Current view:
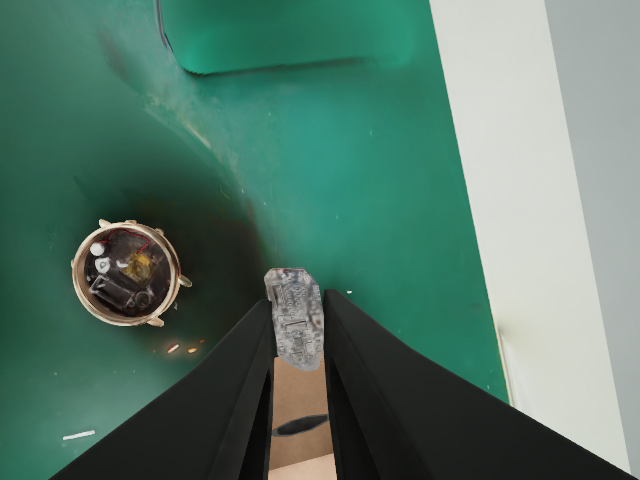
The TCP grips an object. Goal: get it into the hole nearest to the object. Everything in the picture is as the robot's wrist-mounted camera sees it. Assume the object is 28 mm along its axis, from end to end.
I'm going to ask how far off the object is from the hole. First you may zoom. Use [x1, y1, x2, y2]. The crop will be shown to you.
[180, 240, 420, 480]
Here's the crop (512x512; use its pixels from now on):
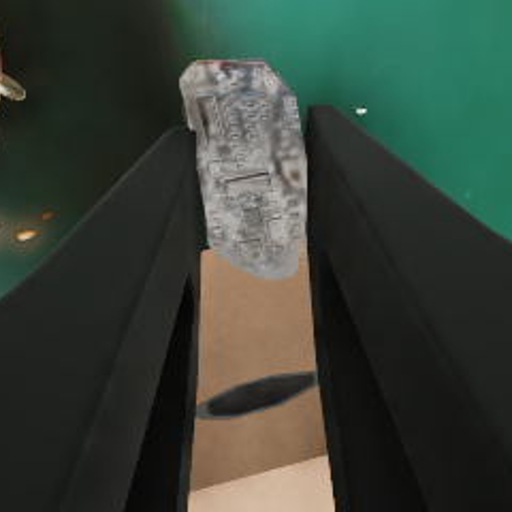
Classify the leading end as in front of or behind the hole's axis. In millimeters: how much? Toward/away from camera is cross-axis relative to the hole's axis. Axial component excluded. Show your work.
Leading end at (276, 277), hole at (260, 394)
Gap along the axis ≈ 20.5 mm
Pushed straight in, it lands at (323, 402)
Its miss has a component of 37.0 px toward the viewer
Scale that way ≈ 6.55 px/mm
Offset = 37.0 / 6.55 = 5.6 mm
Answer: 5.6 mm in front
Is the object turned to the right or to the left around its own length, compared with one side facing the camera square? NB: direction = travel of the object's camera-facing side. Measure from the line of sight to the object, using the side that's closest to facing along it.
Left
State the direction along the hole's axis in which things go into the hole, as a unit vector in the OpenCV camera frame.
[0.27, 0.90, 0.33]
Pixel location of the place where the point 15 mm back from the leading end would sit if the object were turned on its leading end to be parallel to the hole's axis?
(237, 171)
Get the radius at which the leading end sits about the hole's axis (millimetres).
8.9
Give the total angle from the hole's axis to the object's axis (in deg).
6
